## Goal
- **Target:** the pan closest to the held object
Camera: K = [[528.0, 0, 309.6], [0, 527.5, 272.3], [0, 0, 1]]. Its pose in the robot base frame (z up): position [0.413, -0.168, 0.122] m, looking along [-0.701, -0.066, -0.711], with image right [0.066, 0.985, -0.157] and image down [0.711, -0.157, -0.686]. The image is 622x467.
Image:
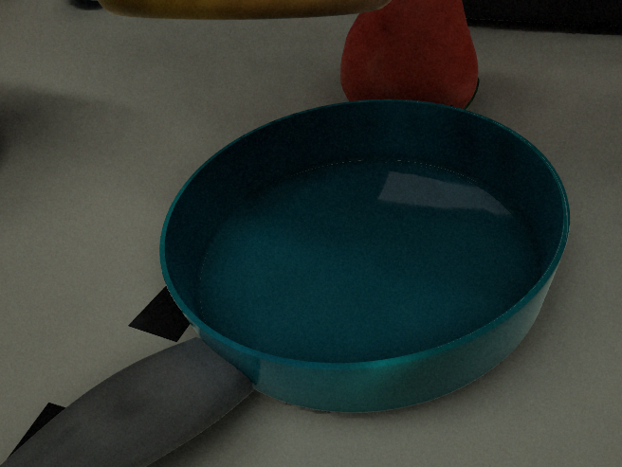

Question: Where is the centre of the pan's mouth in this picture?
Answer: (352, 200)
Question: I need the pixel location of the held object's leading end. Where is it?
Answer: (250, 12)
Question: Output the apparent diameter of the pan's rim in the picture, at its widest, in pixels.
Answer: 401
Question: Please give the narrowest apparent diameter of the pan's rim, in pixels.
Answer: 255
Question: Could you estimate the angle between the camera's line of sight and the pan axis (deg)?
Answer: 52
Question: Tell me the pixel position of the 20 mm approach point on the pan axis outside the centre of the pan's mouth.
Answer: (345, 141)
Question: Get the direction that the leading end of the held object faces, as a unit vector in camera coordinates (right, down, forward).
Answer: [0.01, 0.87, 0.50]
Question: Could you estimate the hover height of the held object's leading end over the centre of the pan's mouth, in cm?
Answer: 5.58
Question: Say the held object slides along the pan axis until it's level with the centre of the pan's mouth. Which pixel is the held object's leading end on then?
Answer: (296, 211)
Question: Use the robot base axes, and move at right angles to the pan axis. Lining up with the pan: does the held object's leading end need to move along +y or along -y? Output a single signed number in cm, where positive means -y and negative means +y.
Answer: -1.66
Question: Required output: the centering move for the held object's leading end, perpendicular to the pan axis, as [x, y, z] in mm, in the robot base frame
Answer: [-0.6, 16.6, 0.0]
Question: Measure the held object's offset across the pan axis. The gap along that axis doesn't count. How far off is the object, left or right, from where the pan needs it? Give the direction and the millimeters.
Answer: 16.6 mm left
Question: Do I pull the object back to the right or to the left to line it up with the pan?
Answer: right
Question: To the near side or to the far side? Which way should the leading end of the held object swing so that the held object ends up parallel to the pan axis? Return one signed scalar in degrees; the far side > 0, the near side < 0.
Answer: 16
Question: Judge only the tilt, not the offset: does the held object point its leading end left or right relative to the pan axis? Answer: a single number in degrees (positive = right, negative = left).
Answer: -9
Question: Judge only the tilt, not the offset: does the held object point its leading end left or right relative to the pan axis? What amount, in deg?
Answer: 9° left
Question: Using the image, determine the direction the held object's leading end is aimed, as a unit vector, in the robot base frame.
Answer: [0.27, -0.16, -0.95]
